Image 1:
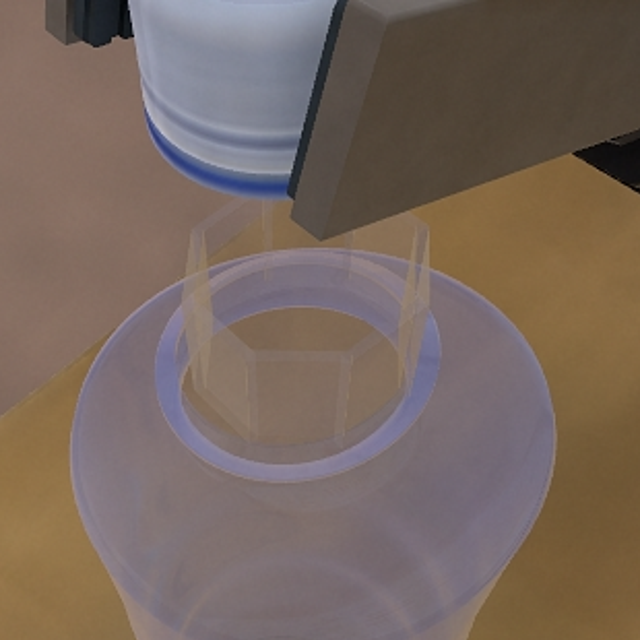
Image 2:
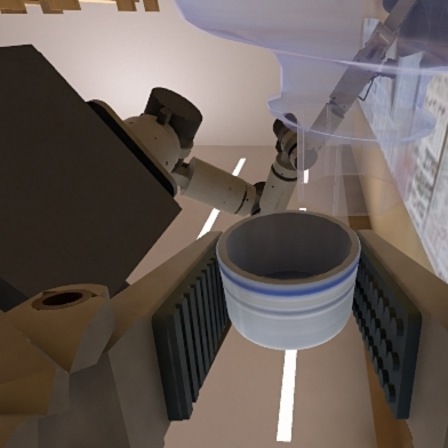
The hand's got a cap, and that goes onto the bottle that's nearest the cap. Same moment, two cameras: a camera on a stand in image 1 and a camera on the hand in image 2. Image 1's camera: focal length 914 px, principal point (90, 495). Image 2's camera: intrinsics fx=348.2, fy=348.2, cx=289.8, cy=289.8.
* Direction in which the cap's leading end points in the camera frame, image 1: [0.19, 0.45, 0.87]
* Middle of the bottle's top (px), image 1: (305, 264)
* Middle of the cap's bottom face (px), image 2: (288, 241)
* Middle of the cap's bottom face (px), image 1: (292, 91)
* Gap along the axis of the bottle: 6.9 mm
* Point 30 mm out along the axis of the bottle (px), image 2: (341, 286)
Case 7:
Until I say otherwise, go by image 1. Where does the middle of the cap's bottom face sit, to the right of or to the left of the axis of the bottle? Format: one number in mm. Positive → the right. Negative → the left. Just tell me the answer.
-1.8
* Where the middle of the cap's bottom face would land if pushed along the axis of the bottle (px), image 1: (291, 140)
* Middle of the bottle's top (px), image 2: (350, 192)
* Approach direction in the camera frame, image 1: [0.18, 0.46, 0.87]
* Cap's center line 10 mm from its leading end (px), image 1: (291, 12)
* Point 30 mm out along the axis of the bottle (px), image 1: (313, 17)
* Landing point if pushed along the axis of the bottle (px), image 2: (287, 214)
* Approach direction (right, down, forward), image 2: [-0.02, -0.78, -0.62]
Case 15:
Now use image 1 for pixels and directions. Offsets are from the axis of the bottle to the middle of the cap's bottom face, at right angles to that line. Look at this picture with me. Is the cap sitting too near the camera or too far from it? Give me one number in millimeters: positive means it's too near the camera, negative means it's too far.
-19.7 mm
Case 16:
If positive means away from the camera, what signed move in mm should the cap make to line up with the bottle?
-19.7 mm
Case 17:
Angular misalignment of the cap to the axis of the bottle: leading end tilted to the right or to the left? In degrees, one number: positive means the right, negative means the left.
1
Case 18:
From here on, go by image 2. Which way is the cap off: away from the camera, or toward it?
toward
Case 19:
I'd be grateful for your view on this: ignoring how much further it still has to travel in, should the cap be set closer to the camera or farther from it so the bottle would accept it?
farther
